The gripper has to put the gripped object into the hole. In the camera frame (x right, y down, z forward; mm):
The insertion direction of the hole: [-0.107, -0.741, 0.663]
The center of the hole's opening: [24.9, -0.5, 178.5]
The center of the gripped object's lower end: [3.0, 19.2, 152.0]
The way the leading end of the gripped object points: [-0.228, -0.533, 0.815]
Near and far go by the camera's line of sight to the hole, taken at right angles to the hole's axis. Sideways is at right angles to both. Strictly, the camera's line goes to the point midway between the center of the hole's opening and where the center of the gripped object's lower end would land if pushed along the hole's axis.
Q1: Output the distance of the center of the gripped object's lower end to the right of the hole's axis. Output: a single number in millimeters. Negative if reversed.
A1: -24
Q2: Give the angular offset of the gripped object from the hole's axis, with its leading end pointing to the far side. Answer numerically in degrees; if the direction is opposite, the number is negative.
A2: +13
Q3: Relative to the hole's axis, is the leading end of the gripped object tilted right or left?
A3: left
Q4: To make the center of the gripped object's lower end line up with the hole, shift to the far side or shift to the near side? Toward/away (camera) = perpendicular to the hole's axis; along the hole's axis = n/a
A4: far side
